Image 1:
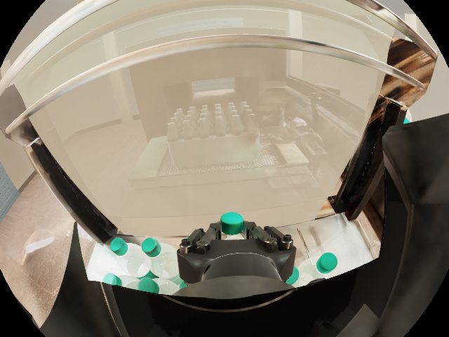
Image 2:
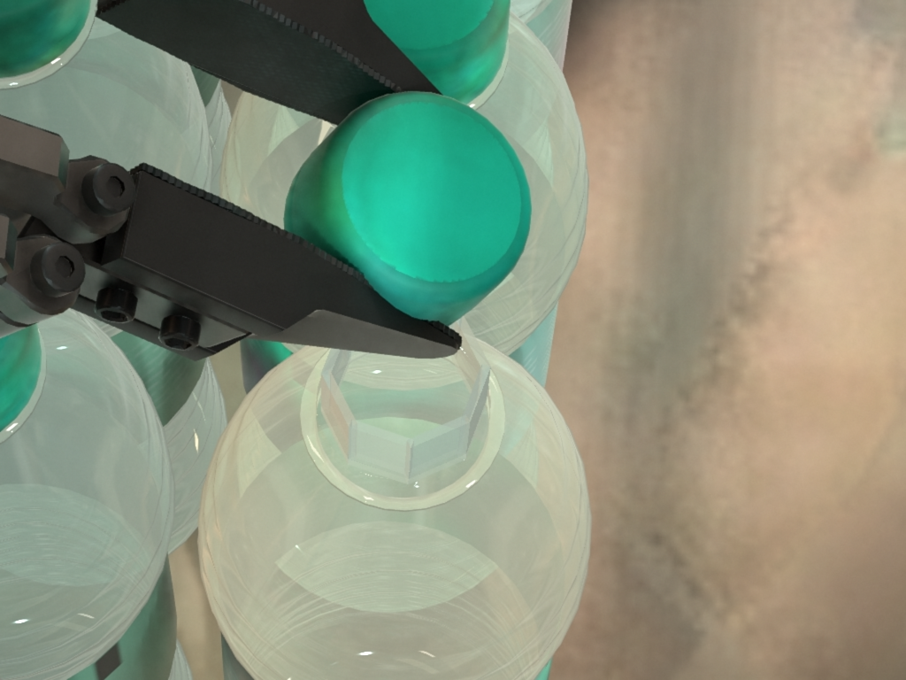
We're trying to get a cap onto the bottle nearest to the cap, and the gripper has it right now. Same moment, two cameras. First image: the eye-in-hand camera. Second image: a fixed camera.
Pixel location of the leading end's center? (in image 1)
(231, 228)
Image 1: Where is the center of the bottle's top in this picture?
(234, 238)
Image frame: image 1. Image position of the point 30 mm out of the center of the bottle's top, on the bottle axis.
(234, 228)
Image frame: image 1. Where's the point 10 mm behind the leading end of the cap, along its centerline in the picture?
(231, 222)
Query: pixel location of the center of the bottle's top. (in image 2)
(405, 369)
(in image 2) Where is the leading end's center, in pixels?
(387, 234)
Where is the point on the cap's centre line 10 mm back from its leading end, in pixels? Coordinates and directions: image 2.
(412, 210)
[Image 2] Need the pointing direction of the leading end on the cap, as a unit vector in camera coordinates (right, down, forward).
[-0.36, 0.30, 0.89]
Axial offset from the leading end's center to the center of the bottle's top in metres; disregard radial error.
0.037 m
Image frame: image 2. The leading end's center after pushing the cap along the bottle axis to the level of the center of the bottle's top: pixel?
(382, 346)
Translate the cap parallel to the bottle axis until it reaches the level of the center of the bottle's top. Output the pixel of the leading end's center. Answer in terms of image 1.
(232, 240)
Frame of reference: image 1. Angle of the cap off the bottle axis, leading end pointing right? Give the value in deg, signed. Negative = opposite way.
-4
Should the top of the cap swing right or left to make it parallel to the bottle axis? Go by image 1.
Left
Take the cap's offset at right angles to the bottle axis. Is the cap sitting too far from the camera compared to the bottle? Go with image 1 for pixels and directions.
No
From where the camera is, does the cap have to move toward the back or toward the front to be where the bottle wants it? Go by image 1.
back
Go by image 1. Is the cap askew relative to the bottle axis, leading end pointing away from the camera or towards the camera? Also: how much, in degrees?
19° towards
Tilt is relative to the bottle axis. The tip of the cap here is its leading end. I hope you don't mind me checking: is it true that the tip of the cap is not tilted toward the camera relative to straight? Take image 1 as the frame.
No
